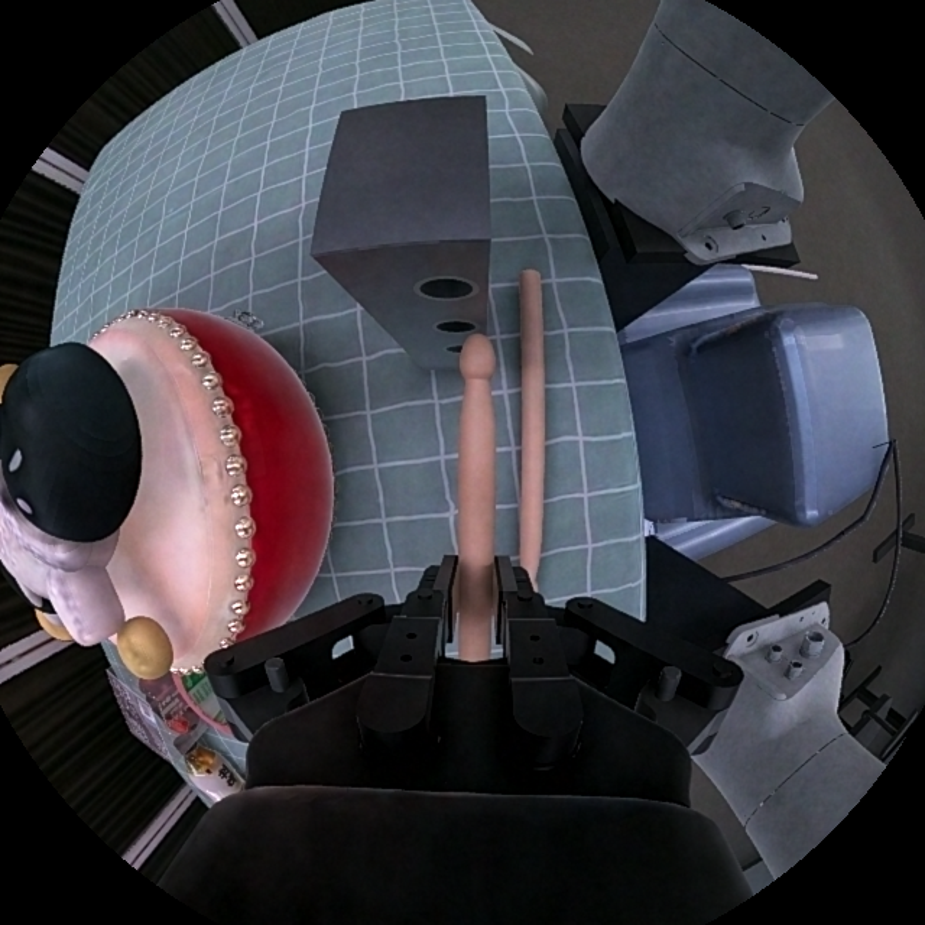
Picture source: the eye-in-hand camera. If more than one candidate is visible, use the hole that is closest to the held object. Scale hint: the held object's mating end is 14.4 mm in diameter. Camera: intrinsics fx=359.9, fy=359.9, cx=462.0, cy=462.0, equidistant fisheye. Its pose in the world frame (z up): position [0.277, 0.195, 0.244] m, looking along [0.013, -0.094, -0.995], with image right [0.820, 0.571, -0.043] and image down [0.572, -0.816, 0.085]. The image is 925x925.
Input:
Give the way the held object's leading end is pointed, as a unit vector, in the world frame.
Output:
[-0.57, 0.82, 0.04]
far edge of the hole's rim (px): (456, 332)
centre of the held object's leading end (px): (477, 334)
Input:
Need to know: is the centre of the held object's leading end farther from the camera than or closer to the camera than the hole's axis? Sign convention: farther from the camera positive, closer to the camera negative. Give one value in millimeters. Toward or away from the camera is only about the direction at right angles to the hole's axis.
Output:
-2
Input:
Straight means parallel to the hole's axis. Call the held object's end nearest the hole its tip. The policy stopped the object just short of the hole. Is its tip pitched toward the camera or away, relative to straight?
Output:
Its tip is pitched toward the camera.
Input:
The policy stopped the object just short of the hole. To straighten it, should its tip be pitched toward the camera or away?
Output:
Its tip should be pitched away from the camera.
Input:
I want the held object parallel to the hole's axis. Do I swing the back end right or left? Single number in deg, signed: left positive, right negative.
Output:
0
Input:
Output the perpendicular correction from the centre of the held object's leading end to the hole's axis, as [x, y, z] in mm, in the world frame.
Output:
[-7.2, -4.9, -2.0]
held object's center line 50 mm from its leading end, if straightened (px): (476, 460)
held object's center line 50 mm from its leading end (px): (477, 459)
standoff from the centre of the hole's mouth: 4 mm
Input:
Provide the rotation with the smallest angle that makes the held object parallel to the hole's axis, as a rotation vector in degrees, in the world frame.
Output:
[-2, -1, 0]
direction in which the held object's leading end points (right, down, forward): [0.00, -0.99, -0.12]
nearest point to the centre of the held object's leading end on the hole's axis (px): (455, 335)
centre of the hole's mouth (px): (456, 327)
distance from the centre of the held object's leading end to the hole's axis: 9 mm
